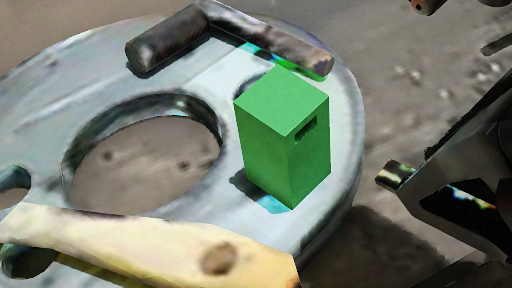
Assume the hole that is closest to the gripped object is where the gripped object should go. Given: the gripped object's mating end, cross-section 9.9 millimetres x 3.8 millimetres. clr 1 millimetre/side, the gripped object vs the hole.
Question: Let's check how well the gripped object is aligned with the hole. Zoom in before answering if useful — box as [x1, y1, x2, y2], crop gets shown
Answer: [210, 40, 400, 230]
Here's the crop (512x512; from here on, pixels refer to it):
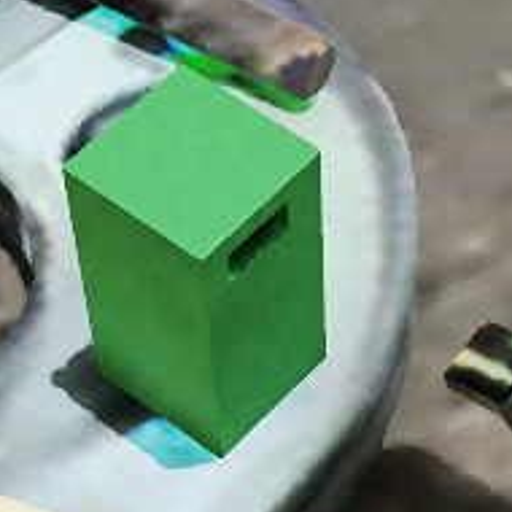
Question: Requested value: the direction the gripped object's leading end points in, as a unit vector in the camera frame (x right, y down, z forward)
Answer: [-0.72, -0.37, 0.58]
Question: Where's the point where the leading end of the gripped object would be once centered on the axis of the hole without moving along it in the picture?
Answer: [444, 363]
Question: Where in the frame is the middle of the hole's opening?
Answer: [258, 242]
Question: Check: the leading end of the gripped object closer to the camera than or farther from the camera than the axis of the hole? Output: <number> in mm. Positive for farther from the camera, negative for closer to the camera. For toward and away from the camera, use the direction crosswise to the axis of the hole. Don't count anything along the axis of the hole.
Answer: 4.7
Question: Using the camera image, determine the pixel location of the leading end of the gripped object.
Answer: [466, 353]
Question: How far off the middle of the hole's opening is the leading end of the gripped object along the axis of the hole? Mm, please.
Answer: 30.6 mm
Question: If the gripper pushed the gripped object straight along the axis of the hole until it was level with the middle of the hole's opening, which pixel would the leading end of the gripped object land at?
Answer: [281, 234]
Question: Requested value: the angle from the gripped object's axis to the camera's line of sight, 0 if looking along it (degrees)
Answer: 64°
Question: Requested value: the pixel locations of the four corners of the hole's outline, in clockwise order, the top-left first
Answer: [227, 256], [287, 200], [288, 228], [229, 283]
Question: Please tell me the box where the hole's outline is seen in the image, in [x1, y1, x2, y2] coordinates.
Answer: [227, 200, 288, 283]
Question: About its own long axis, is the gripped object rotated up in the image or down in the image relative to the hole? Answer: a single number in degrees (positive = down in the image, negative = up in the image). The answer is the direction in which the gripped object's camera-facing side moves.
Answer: 8
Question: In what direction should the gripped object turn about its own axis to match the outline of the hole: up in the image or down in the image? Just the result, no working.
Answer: up
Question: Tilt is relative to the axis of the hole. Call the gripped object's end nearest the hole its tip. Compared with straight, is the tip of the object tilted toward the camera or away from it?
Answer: The tip is tilted 7° away from the camera.
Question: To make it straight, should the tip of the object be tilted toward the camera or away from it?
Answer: The tip should be tilted 7° toward the camera.
